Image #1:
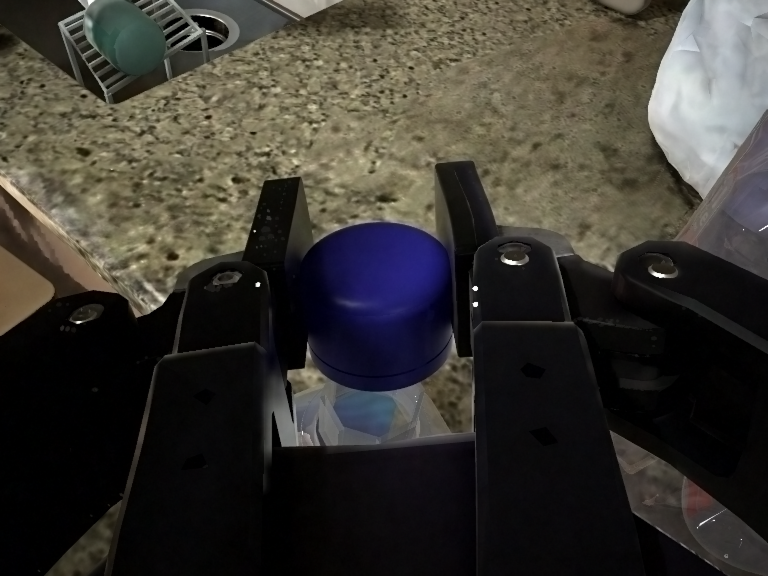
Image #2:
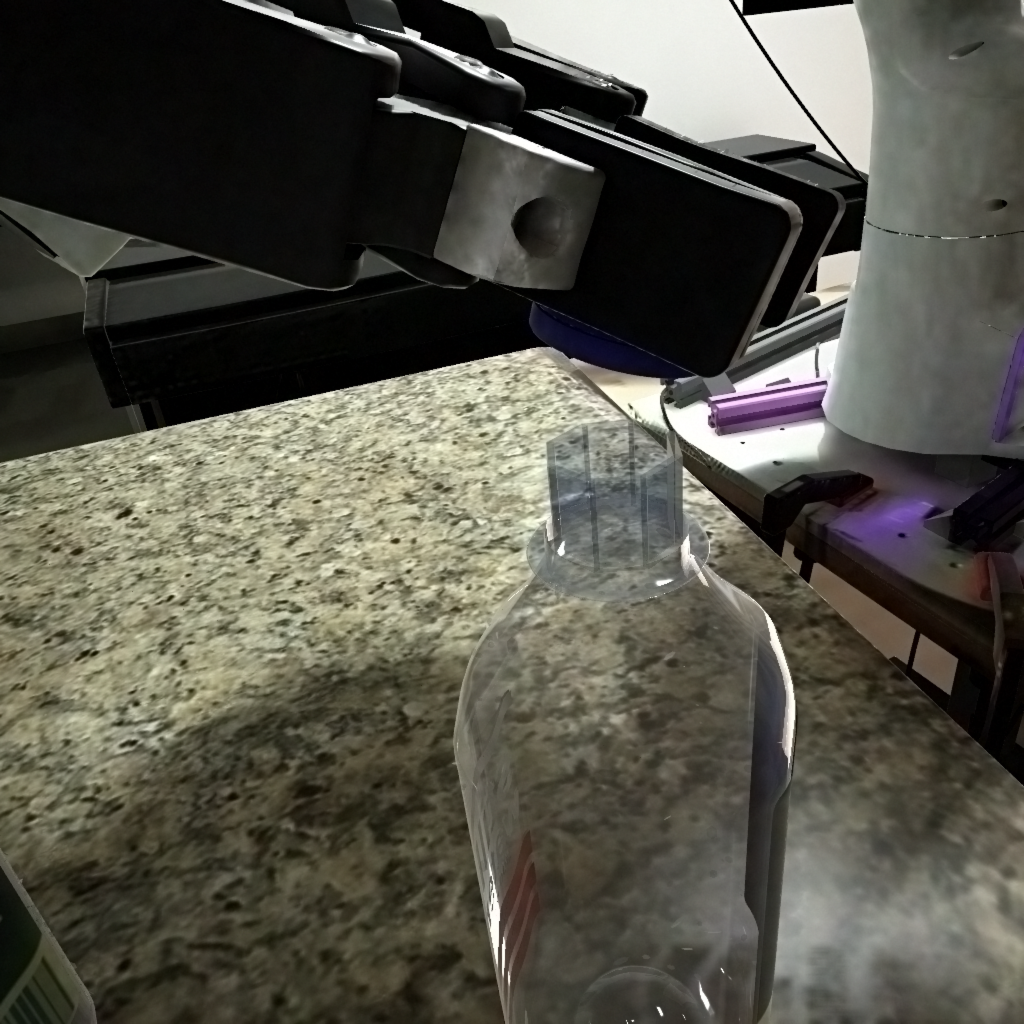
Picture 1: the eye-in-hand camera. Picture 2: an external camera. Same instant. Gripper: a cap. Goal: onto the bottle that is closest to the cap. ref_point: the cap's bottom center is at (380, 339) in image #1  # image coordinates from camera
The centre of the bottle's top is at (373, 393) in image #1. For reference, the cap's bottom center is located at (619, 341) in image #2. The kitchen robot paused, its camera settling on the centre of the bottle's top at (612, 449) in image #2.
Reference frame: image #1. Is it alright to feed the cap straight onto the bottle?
Not yet. Swing the cap's top 11 degrees right and 13 degrees to the near side, pivoting on its bottom. Move the cap 0.002 m to the near side. Then push it straight on.
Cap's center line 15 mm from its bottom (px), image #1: (376, 280)
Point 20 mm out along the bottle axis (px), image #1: (382, 345)
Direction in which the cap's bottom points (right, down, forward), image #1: [0.06, 0.79, 0.61]
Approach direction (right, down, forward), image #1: [-0.10, 0.61, 0.78]
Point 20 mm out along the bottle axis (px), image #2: (606, 335)
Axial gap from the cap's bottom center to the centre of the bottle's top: 0.019 m
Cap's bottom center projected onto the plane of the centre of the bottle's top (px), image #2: (624, 450)
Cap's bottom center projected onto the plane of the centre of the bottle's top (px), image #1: (372, 385)
